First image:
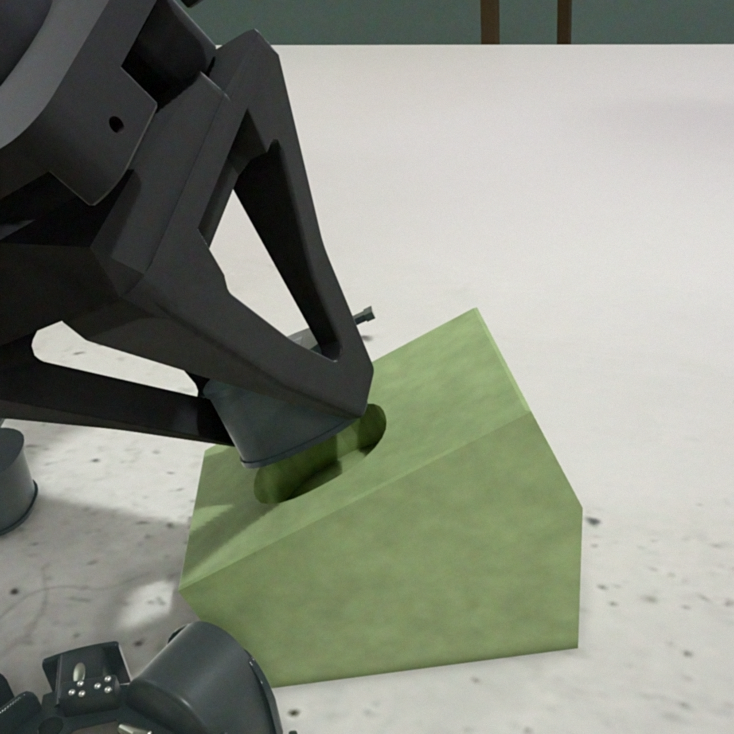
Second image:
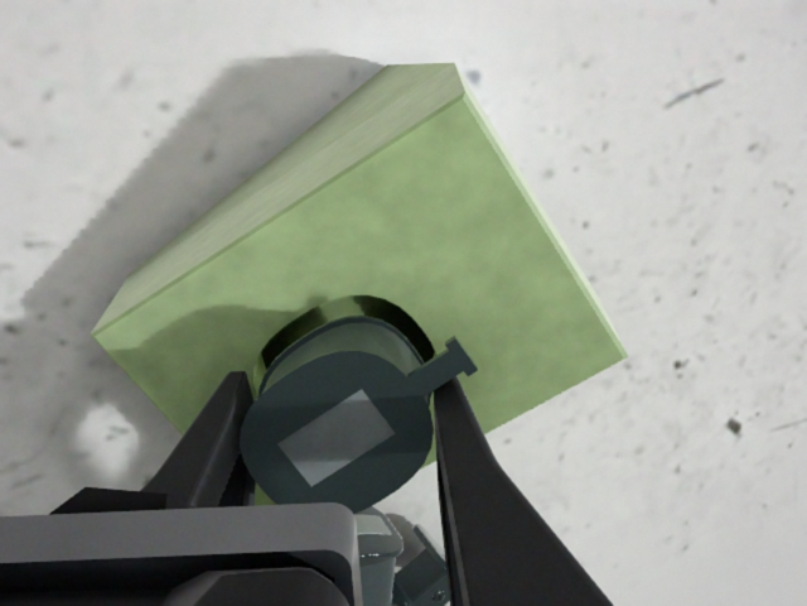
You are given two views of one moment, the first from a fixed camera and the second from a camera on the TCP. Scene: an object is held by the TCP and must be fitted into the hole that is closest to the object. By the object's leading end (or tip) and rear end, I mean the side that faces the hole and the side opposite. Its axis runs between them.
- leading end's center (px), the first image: (305, 431)
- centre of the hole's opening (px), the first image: (319, 451)
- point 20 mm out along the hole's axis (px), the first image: (276, 387)
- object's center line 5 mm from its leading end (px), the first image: (296, 413)
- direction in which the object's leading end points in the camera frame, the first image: [0.43, 0.87, 0.25]
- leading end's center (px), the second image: (345, 393)
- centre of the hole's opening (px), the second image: (346, 375)
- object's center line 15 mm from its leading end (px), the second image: (338, 425)
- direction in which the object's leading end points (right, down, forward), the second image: [0.01, -0.28, 0.96]
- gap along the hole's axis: 6.6 mm
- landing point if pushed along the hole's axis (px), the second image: (346, 376)
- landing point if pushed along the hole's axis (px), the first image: (319, 452)

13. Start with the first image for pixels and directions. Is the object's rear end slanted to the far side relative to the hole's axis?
yes

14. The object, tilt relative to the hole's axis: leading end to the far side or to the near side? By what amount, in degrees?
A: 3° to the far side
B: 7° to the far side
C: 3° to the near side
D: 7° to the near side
D

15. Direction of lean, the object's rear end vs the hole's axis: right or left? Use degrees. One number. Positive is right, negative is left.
6

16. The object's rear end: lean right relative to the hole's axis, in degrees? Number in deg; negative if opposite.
6

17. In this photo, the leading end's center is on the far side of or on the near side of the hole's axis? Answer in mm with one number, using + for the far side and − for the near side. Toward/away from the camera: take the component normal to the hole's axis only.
-0.2
